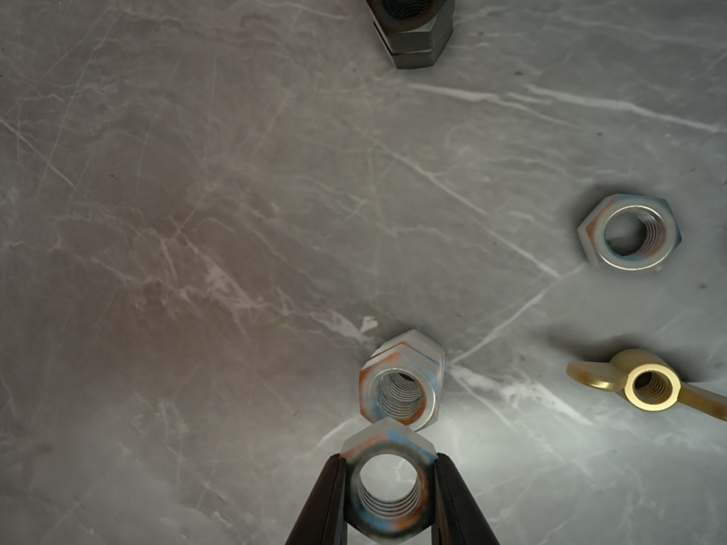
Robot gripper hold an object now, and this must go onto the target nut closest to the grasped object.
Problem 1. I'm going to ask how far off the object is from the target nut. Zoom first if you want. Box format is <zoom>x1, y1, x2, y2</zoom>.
<zoom>310, 265, 590, 545</zoom>
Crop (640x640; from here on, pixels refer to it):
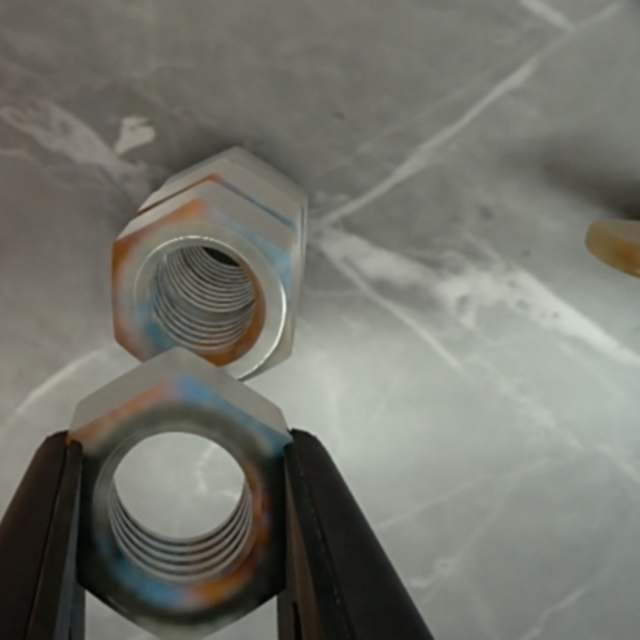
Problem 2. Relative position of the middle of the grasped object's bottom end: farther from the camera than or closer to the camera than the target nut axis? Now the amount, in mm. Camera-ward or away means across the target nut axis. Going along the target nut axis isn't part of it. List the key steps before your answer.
Leading end at (178, 463), target nut at (196, 303)
Gap along the axis ≈ 15.3 mm
Pushed straight on, it lands at (201, 397)
Its miss has a component of 82.7 px farther from the camera
Scale that way ≈ 7.23 px/mm
Offset = 82.7 / 7.23 = 11.4 mm
Final answer: Farther, 11.4 mm
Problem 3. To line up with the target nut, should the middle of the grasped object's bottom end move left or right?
Left
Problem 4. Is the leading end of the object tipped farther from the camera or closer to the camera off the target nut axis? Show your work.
Leading end at (178, 463)
10 mm back along its center line: (179, 503)
If it were straight, that would be at (158, 518)
The difference has a component of 21.3 px closer to the camera
At about 8.88 px/mm, that's 21.3 / 8.88 = 2.4 mm
Its rear end leans asin(2.4 / 10) = 14° that way, so its leading end points farther from the camera
Final answer: Farther
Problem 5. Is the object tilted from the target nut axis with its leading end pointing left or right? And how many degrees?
Left, 8 degrees
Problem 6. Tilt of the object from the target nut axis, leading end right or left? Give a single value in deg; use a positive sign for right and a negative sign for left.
-8
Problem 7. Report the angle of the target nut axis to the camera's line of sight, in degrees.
24 degrees
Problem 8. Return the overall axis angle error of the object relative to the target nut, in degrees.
16 degrees
